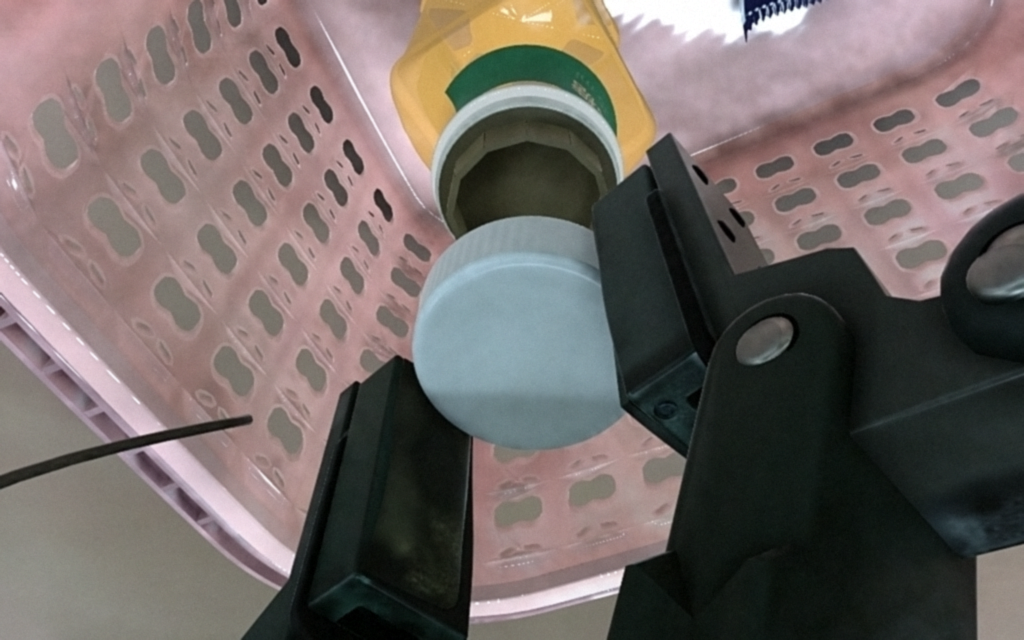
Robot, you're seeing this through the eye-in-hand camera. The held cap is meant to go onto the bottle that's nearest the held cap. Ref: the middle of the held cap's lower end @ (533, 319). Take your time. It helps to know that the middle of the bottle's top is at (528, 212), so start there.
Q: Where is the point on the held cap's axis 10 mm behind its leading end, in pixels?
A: (530, 352)
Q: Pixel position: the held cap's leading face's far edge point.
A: (536, 410)
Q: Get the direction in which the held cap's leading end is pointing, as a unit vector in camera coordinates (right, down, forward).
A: [0.06, -0.52, 0.85]
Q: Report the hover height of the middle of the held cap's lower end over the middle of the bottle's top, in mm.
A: 32.3 mm
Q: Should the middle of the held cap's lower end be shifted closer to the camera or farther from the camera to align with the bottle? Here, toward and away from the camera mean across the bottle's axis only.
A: Closer
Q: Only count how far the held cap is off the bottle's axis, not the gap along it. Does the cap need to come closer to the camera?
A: Yes.
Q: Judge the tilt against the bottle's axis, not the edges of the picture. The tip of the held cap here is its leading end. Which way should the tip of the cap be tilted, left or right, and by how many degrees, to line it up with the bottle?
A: Left, 4 degrees
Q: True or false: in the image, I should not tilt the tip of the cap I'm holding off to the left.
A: False
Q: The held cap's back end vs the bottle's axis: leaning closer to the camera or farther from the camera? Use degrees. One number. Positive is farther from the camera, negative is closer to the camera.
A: -4
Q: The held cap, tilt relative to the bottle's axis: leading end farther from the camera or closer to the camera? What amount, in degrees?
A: Farther, 4°
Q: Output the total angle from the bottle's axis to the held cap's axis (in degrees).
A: 5°
